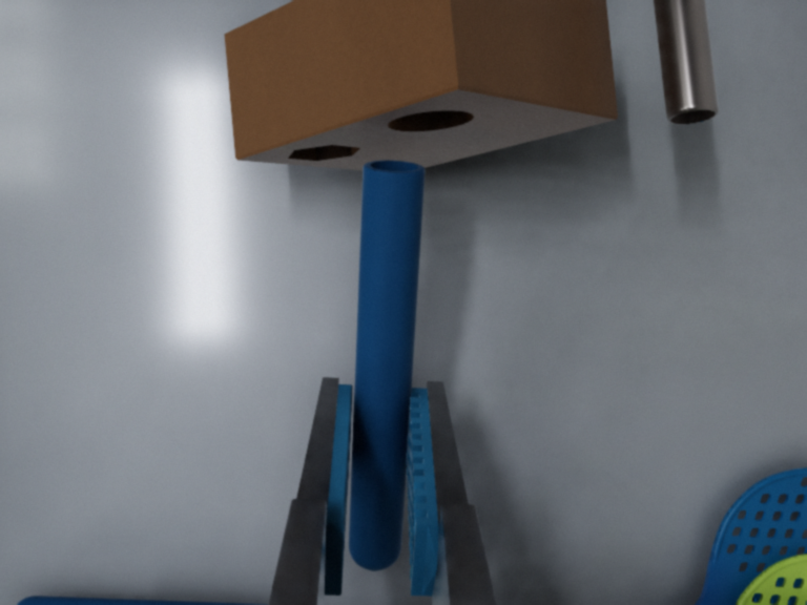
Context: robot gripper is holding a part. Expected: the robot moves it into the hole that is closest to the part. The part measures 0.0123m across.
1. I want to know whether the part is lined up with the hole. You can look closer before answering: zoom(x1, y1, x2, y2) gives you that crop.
zoom(190, 40, 560, 410)
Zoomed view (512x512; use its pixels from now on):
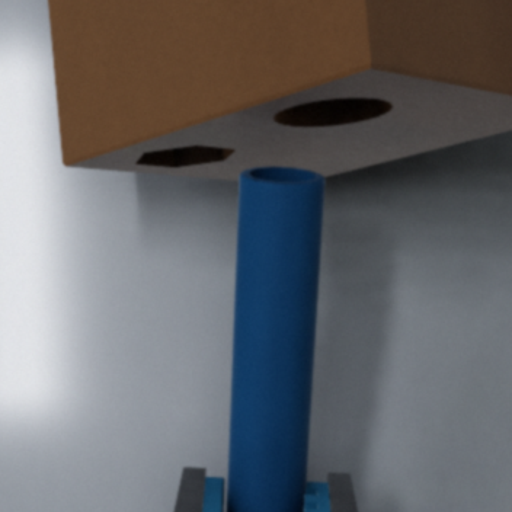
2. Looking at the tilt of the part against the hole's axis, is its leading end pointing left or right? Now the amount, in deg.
9 degrees right
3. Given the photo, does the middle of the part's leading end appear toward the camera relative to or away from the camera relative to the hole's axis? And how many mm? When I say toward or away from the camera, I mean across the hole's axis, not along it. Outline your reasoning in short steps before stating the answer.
Leading end at (282, 174), hole at (332, 113)
Gap along the axis ≈ 7.6 mm
Pushed straight in, it lands at (277, 122)
Its miss has a component of 3.4 px away from the camera
Scale that way ≈ 1.53 px/mm
Offset = 3.4 / 1.53 = 2.2 mm
Final answer: 2.2 mm away
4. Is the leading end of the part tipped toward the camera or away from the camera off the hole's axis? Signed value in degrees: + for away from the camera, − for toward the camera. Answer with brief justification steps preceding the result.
If it were straight, the part would be seen about 80° from end-on
It's seen about 102° from end-on
Its tail end leans 102 - 80 = 22° away from the camera, so its leading end points toward the camera
Final answer: -22
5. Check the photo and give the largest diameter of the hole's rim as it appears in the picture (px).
119
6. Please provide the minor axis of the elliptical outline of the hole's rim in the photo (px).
26
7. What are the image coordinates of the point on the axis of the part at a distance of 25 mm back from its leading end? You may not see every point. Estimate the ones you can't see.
(274, 339)
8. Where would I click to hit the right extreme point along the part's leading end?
(325, 176)
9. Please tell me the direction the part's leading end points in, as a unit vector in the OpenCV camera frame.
[0.05, -0.94, -0.35]
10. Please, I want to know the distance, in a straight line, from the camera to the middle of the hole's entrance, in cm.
18.3 cm
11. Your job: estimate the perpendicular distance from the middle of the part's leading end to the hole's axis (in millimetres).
8.2
